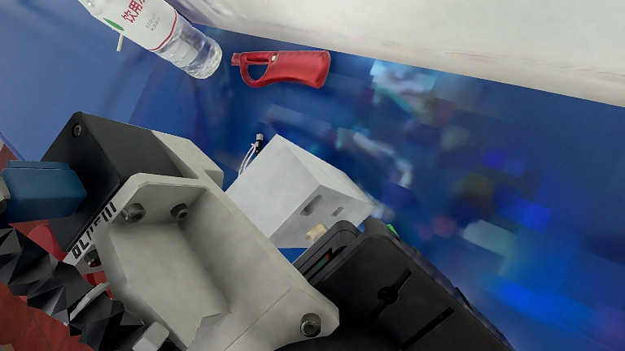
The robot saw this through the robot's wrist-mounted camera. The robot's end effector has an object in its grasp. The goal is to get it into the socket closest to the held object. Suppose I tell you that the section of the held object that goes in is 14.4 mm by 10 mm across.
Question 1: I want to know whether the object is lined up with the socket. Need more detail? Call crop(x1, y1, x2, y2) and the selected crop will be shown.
crop(250, 170, 350, 270)
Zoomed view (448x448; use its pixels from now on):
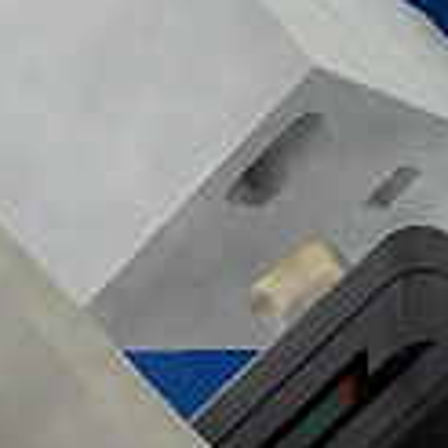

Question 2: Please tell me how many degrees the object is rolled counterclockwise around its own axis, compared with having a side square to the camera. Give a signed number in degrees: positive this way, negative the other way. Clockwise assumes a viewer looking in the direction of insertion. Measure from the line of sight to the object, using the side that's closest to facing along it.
9

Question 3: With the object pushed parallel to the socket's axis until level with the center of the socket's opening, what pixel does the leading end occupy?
(241, 208)

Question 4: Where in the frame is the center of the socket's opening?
(283, 160)

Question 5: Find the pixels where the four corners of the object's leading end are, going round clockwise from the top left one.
(238, 291), (312, 228), (331, 240), (260, 300)

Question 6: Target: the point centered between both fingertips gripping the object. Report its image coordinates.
(365, 361)

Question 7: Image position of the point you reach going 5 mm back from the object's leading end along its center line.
(305, 291)

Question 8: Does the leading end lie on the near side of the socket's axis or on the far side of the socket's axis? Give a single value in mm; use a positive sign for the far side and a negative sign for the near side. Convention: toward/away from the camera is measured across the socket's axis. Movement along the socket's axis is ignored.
4.3

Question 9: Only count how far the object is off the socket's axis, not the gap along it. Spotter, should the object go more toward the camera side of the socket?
Yes

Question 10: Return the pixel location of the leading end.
(286, 265)

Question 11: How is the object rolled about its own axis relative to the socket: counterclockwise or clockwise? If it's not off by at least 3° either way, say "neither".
Clockwise

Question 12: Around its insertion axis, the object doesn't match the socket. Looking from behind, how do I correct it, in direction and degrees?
Counter-clockwise by 10°

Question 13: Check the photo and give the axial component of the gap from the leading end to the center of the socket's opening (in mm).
11.3

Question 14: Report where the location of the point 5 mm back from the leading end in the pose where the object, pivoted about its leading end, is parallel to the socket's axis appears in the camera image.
(306, 291)
